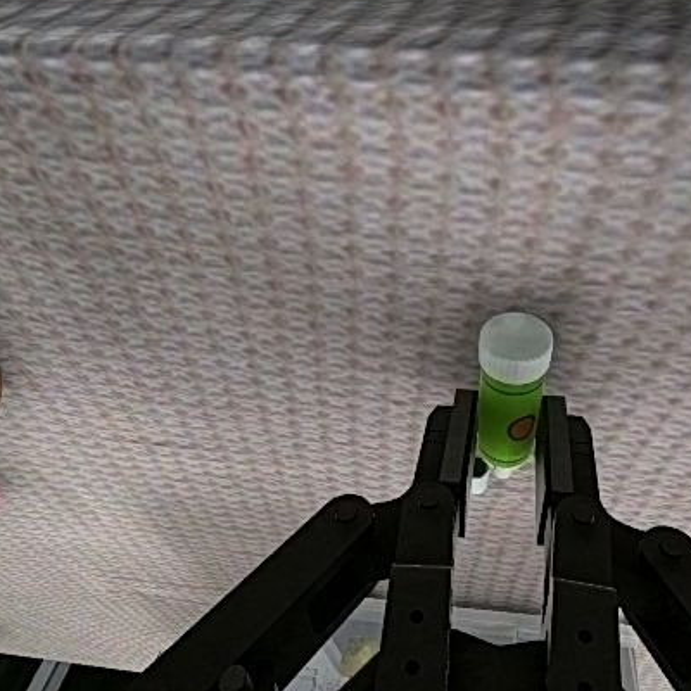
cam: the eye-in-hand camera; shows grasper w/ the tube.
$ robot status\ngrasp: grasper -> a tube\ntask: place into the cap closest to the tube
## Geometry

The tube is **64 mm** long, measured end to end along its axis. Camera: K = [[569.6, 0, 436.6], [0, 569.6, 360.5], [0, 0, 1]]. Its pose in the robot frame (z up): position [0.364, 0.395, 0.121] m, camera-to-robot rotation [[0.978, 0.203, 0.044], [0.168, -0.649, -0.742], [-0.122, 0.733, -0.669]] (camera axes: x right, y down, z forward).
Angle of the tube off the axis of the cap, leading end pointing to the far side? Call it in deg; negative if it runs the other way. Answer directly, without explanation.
0
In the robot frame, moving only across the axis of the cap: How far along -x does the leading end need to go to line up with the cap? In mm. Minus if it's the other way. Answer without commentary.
9
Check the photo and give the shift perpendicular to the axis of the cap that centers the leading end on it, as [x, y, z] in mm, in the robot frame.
[-9.1, -1.9, -5.3]
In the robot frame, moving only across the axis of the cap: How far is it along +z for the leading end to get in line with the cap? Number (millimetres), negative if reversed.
-5
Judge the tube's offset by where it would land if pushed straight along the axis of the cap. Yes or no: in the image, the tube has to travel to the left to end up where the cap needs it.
Yes
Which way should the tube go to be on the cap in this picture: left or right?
left
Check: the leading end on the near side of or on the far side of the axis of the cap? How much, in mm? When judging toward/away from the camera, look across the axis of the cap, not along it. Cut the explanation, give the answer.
5 mm to the near side
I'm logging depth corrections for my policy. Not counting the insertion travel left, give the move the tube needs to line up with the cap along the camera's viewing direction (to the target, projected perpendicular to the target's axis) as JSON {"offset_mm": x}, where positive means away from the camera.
{"offset_mm": 5}
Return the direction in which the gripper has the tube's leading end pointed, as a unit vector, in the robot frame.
[0.20, -0.98, 0.01]
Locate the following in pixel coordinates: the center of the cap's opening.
(475, 467)
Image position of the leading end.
(502, 470)
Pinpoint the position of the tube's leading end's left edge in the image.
(492, 470)
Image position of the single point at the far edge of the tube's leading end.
(502, 462)
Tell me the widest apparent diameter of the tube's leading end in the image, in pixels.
19
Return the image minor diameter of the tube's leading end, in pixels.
16
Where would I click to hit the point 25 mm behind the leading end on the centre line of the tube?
(506, 426)
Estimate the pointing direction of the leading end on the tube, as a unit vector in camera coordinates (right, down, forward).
[0.03, 0.68, 0.73]
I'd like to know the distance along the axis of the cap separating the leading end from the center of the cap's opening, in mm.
8
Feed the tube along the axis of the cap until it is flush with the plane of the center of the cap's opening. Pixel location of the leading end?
(501, 482)
